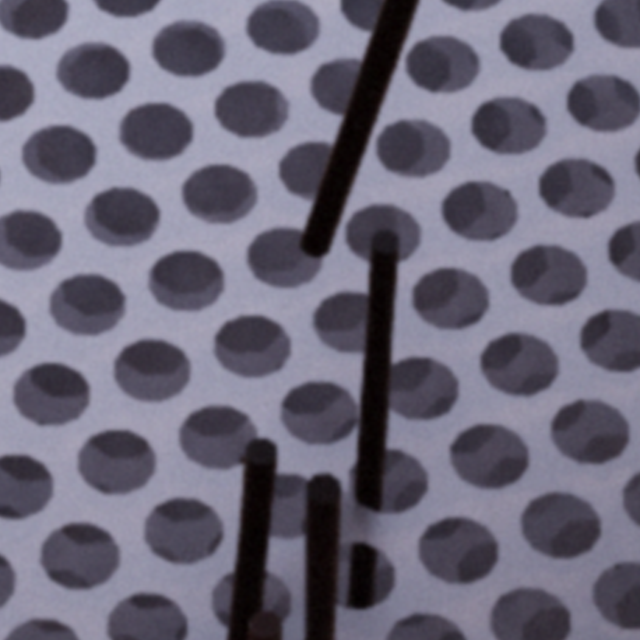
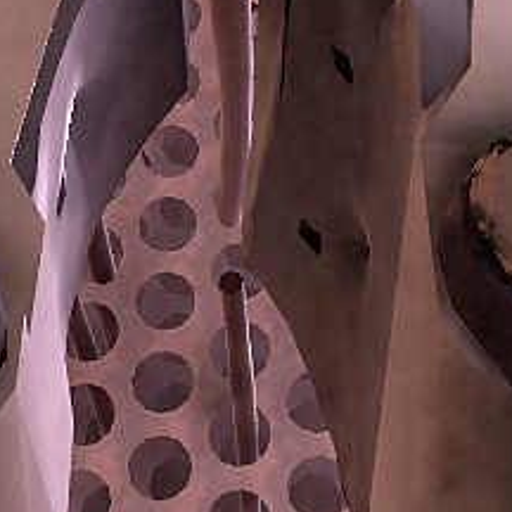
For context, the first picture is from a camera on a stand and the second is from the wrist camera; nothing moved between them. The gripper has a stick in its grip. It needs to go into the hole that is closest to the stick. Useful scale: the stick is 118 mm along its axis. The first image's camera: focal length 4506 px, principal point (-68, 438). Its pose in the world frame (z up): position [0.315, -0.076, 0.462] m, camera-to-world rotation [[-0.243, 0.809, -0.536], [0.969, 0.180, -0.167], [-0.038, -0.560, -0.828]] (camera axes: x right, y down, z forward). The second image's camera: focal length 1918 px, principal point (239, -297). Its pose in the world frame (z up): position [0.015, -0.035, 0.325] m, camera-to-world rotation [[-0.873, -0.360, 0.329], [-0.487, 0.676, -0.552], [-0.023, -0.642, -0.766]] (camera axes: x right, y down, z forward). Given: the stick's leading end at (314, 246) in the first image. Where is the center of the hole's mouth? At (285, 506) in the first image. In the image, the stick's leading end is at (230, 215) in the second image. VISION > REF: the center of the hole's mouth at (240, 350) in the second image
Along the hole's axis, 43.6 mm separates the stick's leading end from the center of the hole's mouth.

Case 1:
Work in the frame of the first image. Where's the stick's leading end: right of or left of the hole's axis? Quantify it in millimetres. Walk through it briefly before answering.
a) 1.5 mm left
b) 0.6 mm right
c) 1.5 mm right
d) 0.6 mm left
Bottom at (314, 246), hole at (285, 506)
Gap along the axis ≈ 43.6 mm
Pushed straight in, it lands at (300, 502)
Its miss has a component of 14.7 px right
Scale that way ≈ 9.91 px/mm
Offset = 14.7 / 9.91 = 1.5 mm
Final answer: c

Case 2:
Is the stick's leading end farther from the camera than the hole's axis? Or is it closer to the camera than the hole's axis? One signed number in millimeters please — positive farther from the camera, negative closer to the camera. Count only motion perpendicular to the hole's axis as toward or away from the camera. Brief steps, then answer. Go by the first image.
The first image: bottom at (314, 246), hole at (285, 506)
The second image: bottom at (230, 215), hole at (240, 350)
Let g be the gap along the axis, d the offset away from the first image's camera, and s the offset to the right in the first image
s ≈ 1.5 mm
In the first image it looks 24.3 mm out along the axis: 0.55 g + 0.84 d = 24.3
In the second image it looks 14.4 mm out along the axis: 0.36 g - 0.37 d - 0.85 s = 14.4
Solving: g = 43.8 mm, d = 0.3 mm
Final answer: 0.3

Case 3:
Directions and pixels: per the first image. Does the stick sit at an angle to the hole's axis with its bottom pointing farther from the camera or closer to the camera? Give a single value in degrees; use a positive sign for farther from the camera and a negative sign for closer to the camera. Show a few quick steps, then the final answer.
Bottom at (314, 246)
20 mm back along its center line: (364, 104)
If it were straight, that would be at (321, 113)
The difference has a component of 13.8 px farther from the camera
At about 8.77 px/mm, that's 13.8 / 8.77 = 1.6 mm
Its back end leans asin(1.6 / 20) = 5° that way, so its bottom points closer to the camera
Final answer: -5

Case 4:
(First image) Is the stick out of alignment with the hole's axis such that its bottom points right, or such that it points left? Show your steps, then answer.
Bottom at (314, 246)
20 mm back along its center line: (364, 104)
If it were straight, that would be at (321, 113)
The difference has a component of 42.2 px right
At about 11.19 px/mm, that's 42.2 / 11.19 = 3.8 mm
Its back end leans asin(3.8 / 20) = 11° that way, so its bottom points left
Final answer: Left
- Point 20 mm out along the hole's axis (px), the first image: (291, 393)
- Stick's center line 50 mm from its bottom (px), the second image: (221, 82)
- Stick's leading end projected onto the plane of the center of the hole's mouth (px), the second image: (239, 362)

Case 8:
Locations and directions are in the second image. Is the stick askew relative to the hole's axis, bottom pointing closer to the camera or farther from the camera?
Farther
